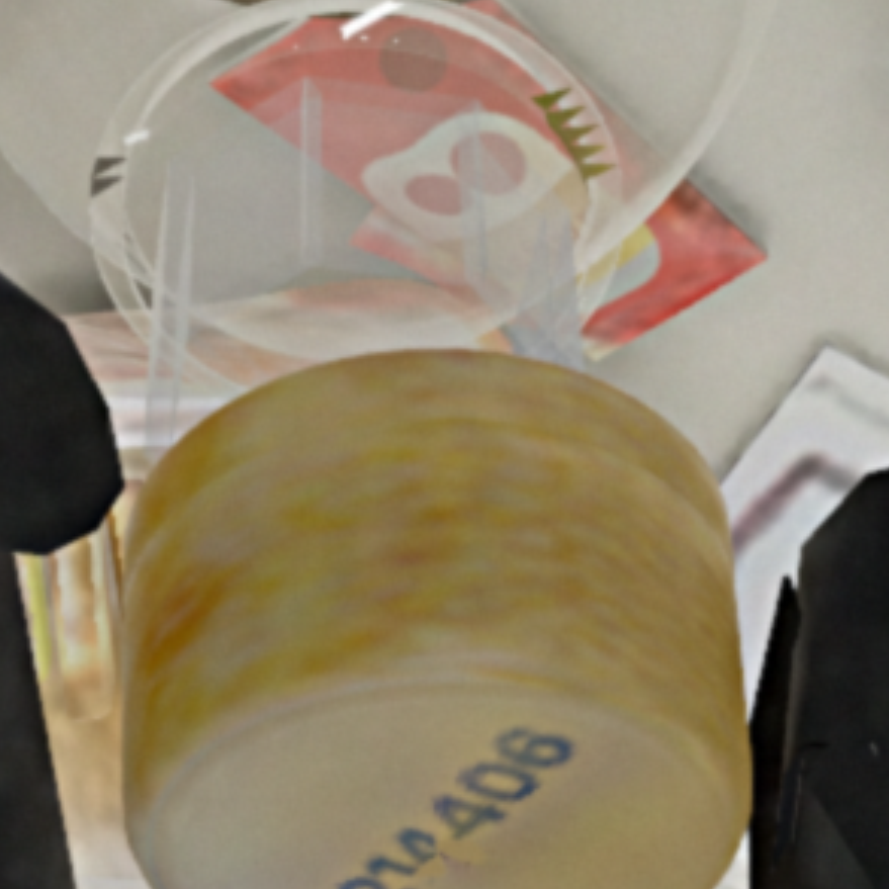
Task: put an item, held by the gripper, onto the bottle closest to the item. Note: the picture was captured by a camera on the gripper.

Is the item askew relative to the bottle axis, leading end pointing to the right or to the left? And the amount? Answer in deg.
0.9 degrees left

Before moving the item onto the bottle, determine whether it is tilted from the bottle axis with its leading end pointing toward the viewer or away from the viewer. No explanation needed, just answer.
toward

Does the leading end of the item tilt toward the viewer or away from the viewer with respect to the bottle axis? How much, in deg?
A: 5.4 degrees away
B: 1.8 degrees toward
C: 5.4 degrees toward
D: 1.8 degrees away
C

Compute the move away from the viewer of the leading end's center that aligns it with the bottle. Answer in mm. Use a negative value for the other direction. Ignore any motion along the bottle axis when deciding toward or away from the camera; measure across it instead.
+4.7

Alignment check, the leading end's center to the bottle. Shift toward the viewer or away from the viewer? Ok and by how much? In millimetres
4.7 mm away

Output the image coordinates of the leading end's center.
[427, 551]

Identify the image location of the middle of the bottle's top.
[362, 417]

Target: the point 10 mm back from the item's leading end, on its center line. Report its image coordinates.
[434, 721]

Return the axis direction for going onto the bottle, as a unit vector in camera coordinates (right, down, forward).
[-0.02, -0.80, 0.60]

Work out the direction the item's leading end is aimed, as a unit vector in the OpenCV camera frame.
[-0.03, -0.85, 0.52]

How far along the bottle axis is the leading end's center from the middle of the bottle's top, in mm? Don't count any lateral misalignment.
14.4 mm

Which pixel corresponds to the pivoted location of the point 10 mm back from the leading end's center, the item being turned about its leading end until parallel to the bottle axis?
[430, 708]

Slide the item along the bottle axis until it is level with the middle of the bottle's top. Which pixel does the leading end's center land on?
[422, 349]
